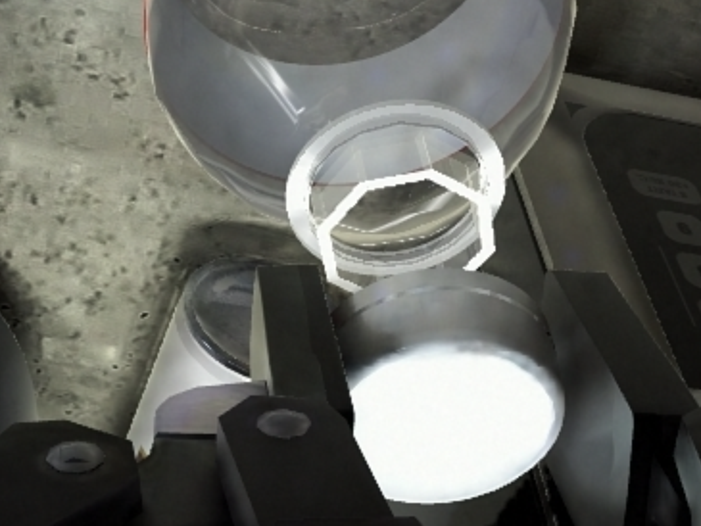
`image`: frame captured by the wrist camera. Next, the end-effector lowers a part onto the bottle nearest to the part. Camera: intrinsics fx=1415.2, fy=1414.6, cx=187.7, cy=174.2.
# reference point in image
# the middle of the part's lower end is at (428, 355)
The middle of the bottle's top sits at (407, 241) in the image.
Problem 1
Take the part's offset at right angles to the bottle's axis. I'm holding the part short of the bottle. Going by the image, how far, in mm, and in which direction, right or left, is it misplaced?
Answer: 1 mm, left

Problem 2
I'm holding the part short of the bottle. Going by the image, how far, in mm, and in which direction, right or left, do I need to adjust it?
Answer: 1 mm, right

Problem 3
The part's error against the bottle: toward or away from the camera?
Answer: Away

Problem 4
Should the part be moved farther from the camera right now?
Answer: No
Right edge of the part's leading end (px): (550, 331)
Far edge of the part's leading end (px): (447, 434)
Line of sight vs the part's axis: 46°
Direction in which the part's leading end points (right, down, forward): [-0.01, -0.61, 0.79]
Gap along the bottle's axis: 1.8 cm
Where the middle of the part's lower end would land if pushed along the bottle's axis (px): (404, 254)
